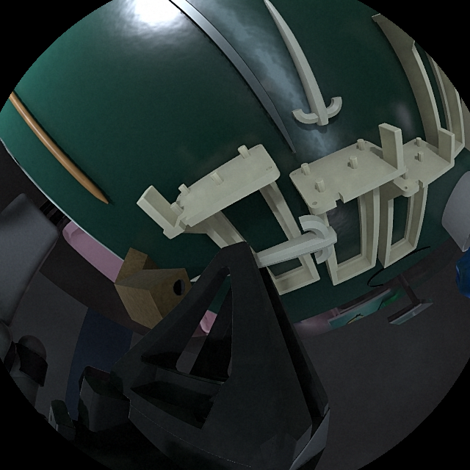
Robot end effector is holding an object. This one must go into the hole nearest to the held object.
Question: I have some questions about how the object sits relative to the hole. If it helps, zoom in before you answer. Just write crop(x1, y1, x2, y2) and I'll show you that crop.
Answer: crop(150, 230, 250, 330)
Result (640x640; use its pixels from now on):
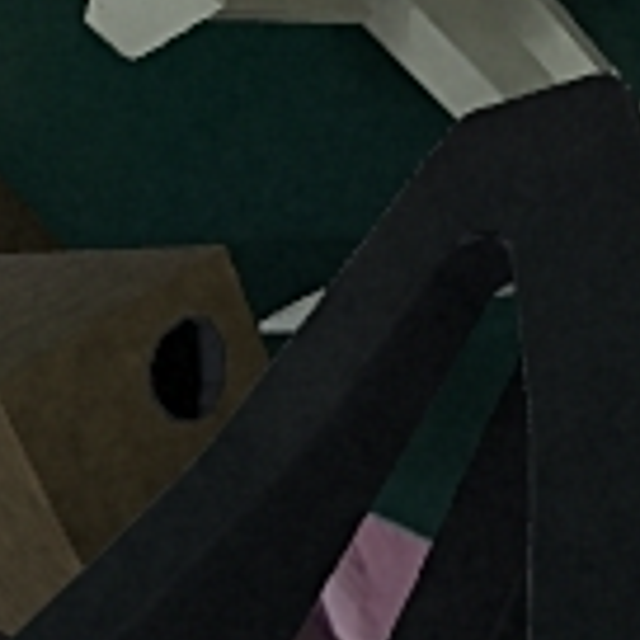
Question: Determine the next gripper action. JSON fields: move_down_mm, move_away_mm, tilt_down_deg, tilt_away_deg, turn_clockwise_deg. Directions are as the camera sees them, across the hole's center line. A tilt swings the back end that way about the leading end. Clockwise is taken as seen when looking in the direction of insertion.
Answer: {"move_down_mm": 4.2, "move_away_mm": -6.1, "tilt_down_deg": 13, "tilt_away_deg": -6, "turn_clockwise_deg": 0}
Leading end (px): (263, 326)
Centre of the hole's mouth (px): (189, 368)
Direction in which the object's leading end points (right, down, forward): [-0.86, 0.34, 0.38]
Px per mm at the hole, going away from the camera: 8.4
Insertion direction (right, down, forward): [-0.83, 0.16, 0.54]
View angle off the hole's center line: 39°
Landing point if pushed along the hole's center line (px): (240, 326)
